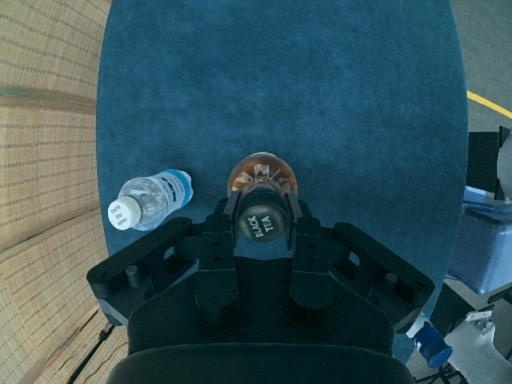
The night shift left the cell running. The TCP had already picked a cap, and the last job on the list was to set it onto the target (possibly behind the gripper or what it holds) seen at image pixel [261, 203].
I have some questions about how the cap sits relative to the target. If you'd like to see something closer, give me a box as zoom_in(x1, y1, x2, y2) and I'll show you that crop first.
zoom_in(200, 150, 300, 250)
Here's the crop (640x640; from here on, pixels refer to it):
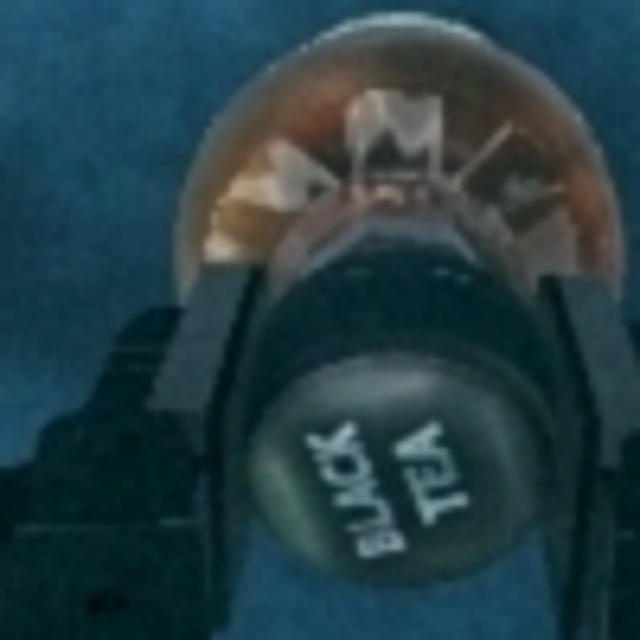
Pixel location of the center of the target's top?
(396, 343)
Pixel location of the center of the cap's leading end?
(401, 376)
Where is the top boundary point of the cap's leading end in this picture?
(401, 246)
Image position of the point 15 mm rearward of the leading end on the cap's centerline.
(399, 472)
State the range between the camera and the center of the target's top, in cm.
16.2 cm
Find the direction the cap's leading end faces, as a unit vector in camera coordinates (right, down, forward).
[0.03, -0.53, 0.85]
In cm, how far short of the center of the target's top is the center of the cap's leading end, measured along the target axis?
Hard to tell when looking along the axis: roughly 0.00 to 1.70 cm. A side view would help.
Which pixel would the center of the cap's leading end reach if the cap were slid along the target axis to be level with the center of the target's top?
(401, 345)
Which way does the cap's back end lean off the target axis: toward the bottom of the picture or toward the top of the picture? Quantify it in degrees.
down, 21 deg
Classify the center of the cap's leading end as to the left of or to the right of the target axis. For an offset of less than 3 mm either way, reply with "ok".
ok
